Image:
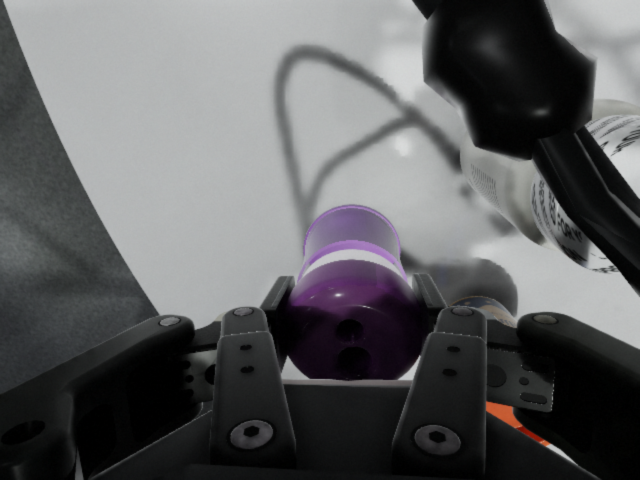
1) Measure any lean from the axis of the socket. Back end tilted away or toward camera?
away
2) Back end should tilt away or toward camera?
toward
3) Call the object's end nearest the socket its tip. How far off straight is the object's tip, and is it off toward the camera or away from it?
6.0°, toward the camera
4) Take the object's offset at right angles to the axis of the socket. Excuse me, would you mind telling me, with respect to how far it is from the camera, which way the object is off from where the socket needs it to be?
Too near the camera
